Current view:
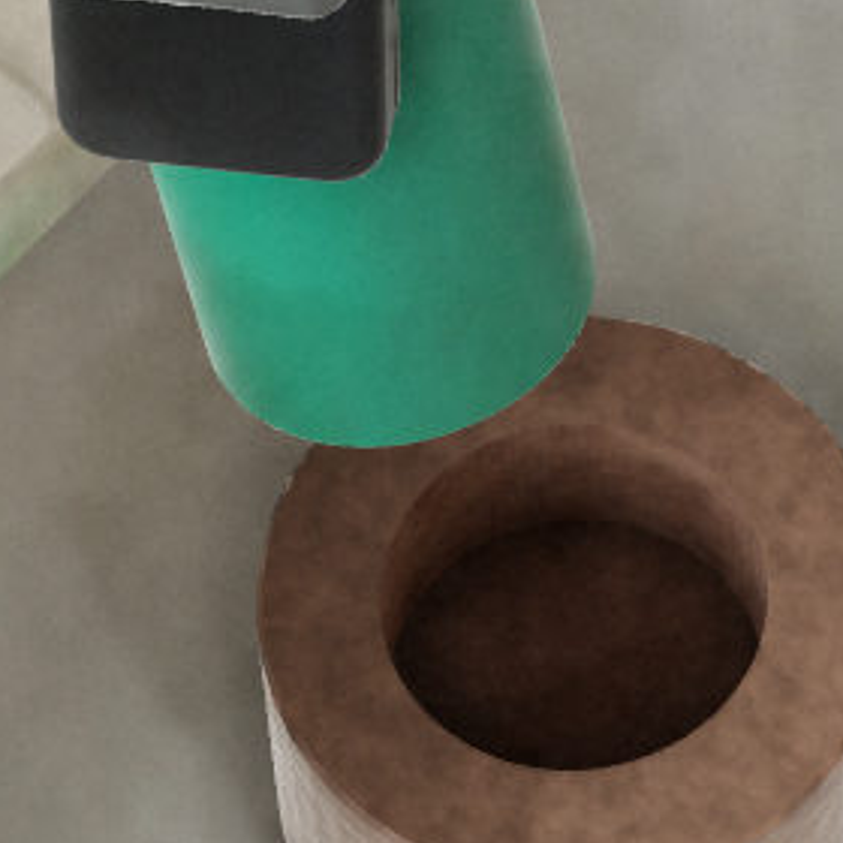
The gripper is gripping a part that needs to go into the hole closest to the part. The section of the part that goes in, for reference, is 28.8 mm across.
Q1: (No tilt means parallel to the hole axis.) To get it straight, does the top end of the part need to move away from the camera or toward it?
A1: Toward
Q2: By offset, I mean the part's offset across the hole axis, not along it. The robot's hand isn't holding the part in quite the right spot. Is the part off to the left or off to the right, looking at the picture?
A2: It's off to the left.
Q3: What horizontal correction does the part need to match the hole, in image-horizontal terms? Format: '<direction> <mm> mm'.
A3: right 11.6 mm
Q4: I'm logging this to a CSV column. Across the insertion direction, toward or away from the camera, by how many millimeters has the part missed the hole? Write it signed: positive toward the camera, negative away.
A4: -1.5
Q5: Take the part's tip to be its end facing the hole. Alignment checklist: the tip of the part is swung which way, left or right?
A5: right
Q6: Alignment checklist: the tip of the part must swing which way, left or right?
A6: left
